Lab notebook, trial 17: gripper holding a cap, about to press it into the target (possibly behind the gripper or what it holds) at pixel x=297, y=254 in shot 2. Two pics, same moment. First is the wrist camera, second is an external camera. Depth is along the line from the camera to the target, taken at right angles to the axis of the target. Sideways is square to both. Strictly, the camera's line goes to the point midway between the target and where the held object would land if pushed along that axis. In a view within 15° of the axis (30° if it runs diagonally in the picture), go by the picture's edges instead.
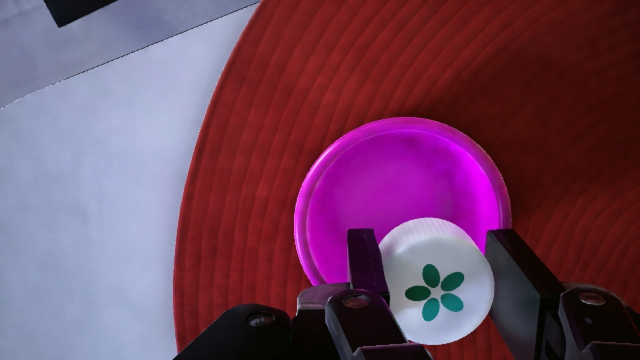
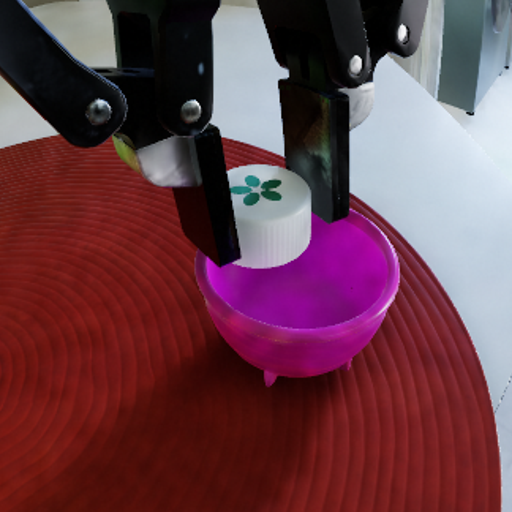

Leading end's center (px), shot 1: [425, 268]
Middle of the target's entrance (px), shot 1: [403, 228]
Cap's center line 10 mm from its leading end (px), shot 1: [432, 283]
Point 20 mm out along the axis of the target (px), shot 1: [417, 251]
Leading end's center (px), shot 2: [259, 236]
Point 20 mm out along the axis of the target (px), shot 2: [298, 196]
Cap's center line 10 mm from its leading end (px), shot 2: [258, 207]
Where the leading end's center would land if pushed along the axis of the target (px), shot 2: [260, 240]
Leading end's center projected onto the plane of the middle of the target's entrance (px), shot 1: [423, 266]

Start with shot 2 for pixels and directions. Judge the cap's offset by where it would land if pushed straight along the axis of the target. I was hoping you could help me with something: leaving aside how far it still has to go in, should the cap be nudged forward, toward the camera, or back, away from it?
forward

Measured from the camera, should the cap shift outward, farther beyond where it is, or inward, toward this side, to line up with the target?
Inward

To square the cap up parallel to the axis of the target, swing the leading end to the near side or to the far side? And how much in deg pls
2° to the far side

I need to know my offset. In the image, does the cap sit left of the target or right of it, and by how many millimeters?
Left of it, 11.0 mm

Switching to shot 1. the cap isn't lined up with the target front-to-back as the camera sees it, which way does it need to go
forward, toward the camera

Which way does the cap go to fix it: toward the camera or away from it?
Toward the camera, 12.5 mm.

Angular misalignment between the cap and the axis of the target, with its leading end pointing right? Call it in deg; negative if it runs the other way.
1
